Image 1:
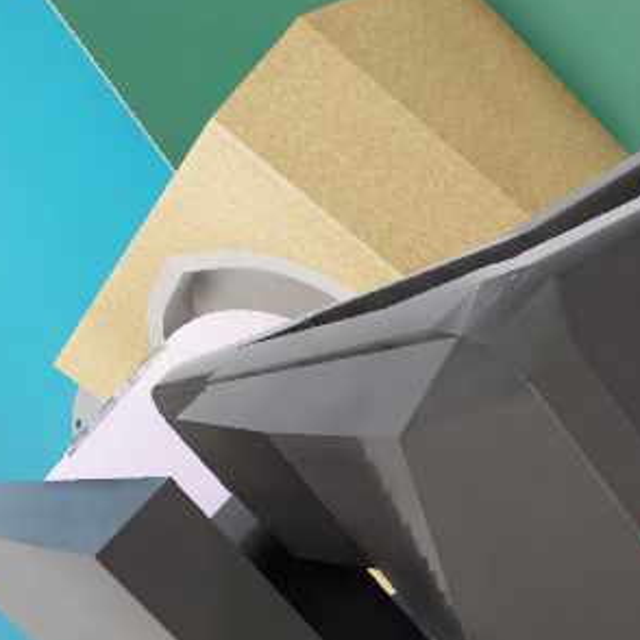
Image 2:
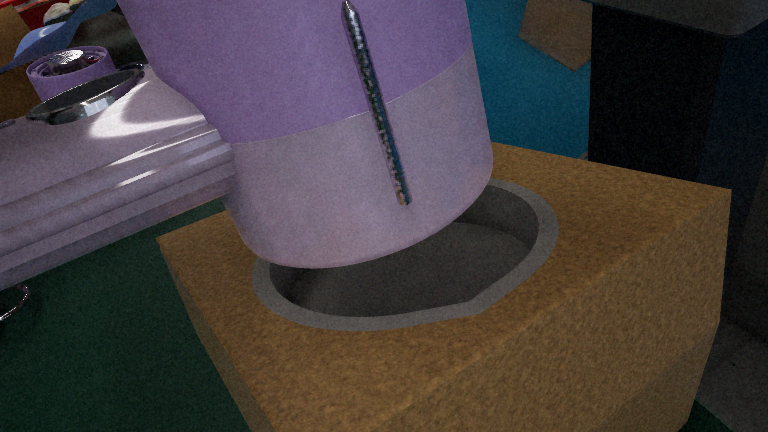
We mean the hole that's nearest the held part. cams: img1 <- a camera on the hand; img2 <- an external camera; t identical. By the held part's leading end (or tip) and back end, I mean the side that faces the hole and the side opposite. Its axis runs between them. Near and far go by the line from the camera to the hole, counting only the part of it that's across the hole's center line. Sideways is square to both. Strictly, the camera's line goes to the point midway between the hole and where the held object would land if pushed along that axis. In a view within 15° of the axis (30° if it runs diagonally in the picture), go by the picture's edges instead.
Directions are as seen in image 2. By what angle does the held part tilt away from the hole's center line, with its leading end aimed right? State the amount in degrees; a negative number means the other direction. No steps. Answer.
5
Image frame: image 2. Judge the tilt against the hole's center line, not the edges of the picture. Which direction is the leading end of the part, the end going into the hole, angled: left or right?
right
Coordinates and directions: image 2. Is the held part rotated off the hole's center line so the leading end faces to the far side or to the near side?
Far side
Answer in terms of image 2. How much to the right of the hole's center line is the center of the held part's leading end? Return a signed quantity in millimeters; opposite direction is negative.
-6.2
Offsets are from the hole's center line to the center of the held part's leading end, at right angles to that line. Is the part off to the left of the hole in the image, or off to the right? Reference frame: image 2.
It's off to the left.
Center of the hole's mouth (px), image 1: (290, 382)
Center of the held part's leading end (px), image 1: (283, 425)
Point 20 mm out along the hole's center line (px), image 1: (252, 443)
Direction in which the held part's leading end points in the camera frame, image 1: [0.39, -0.62, 0.68]
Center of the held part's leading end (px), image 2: (365, 187)
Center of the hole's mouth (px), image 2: (400, 234)
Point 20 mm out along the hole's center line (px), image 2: (385, 162)
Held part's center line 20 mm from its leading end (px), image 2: (339, 113)
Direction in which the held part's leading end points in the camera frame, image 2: [0.27, 0.81, 0.52]
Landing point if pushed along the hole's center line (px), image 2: (376, 239)
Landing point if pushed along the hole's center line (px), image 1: (310, 380)
